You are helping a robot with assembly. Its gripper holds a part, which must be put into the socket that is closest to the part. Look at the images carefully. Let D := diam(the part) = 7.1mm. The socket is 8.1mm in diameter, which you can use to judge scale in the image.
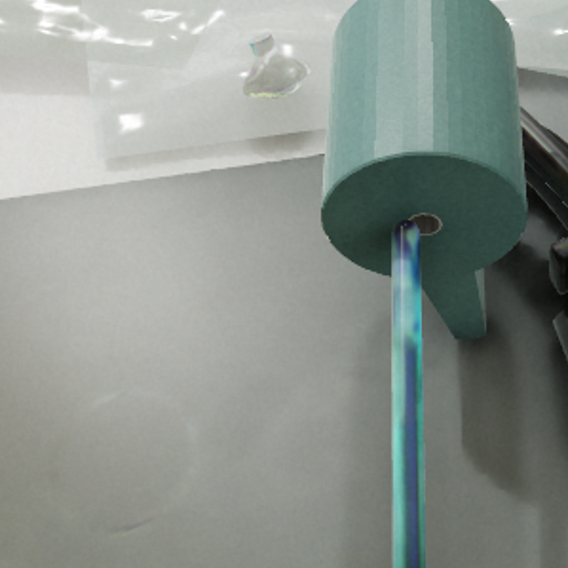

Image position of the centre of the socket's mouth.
(424, 224)

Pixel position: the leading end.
(405, 225)

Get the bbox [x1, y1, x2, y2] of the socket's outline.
[407, 214, 440, 234]

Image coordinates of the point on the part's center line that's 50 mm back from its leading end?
(407, 412)

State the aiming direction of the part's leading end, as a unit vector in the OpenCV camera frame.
[-0.01, -0.94, 0.34]

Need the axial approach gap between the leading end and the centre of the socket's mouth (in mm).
0 mm

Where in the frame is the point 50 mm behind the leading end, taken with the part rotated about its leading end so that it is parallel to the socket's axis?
(404, 406)

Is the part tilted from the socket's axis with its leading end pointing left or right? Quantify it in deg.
Left, 1°

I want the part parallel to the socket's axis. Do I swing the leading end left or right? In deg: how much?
Right, 1°

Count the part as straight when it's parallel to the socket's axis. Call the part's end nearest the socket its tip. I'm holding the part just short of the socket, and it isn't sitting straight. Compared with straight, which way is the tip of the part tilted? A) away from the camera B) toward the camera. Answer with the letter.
B

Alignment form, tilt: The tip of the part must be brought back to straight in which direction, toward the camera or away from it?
The tip must be brought back 5° away from the camera.
